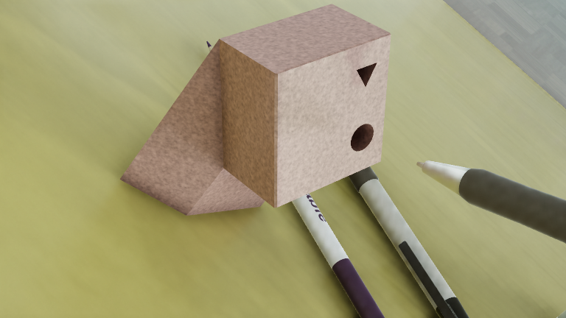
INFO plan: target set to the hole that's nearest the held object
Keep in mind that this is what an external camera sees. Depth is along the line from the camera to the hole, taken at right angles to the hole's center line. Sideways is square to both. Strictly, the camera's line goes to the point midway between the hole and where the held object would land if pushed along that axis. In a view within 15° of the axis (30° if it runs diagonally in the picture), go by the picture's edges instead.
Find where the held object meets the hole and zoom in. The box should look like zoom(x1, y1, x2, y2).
zoom(320, 70, 560, 310)
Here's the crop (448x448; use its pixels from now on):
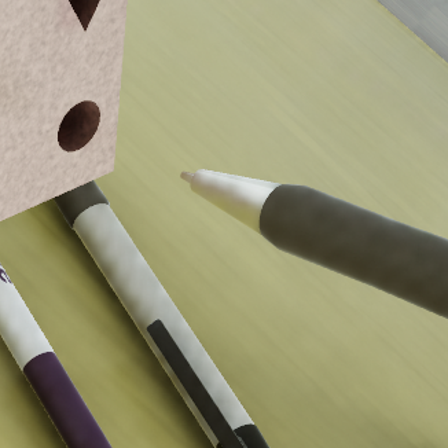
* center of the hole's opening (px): (79, 126)
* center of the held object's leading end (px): (182, 174)
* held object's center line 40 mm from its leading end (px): (402, 259)
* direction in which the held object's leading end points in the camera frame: [-0.65, -0.29, 0.70]
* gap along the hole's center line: 23.4 mm
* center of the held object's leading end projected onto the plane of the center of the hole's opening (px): (81, 111)
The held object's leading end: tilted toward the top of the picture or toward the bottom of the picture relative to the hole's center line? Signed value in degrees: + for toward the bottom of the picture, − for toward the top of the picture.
9
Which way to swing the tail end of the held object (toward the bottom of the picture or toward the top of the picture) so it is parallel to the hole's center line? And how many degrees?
down, 9°
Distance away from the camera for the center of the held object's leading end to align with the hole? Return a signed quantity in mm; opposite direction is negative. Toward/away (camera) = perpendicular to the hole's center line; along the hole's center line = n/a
1.5
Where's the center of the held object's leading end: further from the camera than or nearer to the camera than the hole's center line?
nearer
